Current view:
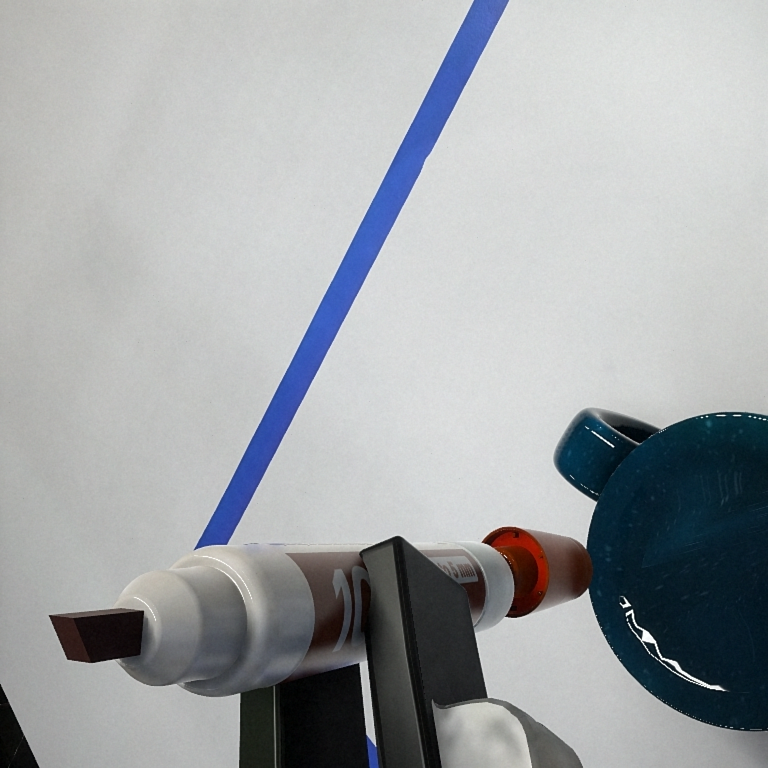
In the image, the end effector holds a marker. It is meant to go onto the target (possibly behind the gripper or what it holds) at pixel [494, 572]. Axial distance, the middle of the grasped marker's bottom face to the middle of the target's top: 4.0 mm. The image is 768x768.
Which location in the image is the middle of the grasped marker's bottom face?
[472, 586]
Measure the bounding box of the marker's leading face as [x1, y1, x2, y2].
[431, 541, 514, 631]
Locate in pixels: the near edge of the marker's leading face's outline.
[514, 583]
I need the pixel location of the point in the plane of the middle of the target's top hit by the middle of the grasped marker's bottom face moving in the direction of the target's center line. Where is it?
[483, 585]
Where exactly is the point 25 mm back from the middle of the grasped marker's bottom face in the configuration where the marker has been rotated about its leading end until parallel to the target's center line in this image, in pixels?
[391, 591]
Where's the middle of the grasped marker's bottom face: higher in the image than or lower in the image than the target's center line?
Lower
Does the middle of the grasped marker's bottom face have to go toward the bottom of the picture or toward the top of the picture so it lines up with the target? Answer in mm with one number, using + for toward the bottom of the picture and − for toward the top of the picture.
-2.4
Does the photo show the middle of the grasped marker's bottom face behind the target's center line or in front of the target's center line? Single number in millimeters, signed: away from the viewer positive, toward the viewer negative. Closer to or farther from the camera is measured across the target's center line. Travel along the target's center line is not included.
3.1
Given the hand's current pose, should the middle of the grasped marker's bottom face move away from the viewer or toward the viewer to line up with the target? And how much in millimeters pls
3.1 mm toward
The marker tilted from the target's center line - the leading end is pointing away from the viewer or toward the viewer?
Away
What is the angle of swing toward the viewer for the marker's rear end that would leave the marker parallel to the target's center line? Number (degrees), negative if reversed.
-17
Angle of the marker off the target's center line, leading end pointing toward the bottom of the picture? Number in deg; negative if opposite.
-1
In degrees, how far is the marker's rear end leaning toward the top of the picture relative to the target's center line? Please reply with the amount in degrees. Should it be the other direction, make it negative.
-1
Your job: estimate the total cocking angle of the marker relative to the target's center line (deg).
17
